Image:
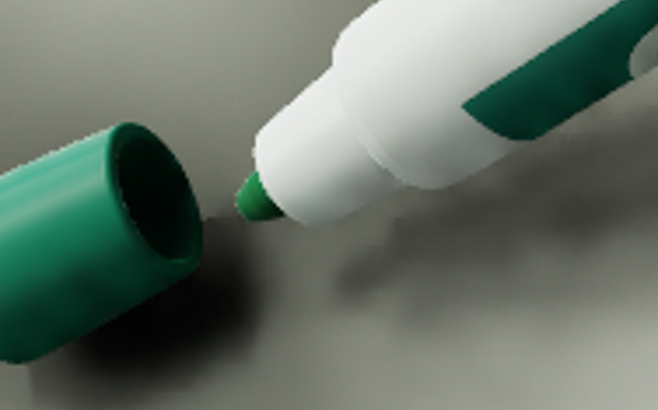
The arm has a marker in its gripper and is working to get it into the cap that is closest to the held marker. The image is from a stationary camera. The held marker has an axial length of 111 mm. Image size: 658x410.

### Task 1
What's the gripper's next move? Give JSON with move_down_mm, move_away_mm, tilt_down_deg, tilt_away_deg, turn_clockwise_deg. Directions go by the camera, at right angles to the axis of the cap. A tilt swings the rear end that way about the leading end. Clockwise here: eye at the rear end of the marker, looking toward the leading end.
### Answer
{"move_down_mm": -4.5, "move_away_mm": 3.0, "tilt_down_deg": 8, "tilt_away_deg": 11, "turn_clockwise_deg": 0}
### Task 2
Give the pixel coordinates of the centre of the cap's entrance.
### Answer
(158, 198)
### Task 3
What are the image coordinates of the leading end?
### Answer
(247, 208)
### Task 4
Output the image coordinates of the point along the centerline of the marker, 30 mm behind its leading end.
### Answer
(472, 58)
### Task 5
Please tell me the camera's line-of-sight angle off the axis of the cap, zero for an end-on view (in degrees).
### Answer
61 degrees
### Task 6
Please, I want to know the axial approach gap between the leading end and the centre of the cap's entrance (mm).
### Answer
10.3 mm
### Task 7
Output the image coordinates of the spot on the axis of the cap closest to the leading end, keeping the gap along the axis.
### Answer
(241, 160)
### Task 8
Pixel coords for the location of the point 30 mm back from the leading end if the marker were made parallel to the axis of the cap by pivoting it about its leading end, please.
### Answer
(519, 89)
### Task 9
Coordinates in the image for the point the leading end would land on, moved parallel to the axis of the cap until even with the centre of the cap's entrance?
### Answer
(162, 244)
